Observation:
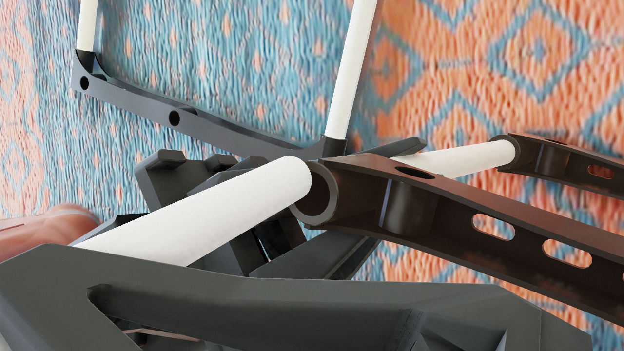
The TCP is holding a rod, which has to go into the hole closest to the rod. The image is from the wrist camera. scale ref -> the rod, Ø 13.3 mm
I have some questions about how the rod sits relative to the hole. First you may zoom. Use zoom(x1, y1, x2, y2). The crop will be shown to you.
zoom(130, 60, 360, 290)
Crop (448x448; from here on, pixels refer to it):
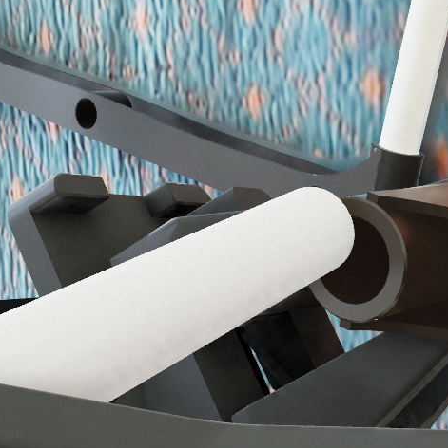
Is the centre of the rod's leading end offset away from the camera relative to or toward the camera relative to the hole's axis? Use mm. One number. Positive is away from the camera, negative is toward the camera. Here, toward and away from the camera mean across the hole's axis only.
3.5
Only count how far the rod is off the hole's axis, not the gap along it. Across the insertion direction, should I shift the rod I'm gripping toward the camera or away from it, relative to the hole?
I should shift it toward the camera.
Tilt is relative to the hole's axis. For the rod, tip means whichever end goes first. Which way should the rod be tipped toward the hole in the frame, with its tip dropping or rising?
dropping
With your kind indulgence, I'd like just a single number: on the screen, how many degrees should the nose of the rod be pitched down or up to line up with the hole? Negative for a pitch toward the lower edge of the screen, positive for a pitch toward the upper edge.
-9°
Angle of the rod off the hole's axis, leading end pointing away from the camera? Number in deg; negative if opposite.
9
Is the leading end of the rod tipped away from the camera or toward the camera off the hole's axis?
away
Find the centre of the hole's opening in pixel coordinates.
(352, 260)
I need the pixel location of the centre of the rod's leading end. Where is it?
(314, 230)
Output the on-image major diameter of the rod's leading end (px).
88 px
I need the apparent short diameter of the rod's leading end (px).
76 px
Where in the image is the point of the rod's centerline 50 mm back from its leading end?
(125, 324)
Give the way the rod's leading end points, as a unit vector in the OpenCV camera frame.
[0.40, -0.21, 0.89]
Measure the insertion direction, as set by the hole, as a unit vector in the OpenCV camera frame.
[0.56, -0.09, 0.82]
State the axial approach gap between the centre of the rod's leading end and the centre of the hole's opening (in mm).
3.3 mm
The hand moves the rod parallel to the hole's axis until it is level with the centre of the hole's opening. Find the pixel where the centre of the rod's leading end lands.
(326, 227)
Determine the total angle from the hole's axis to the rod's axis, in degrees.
12°
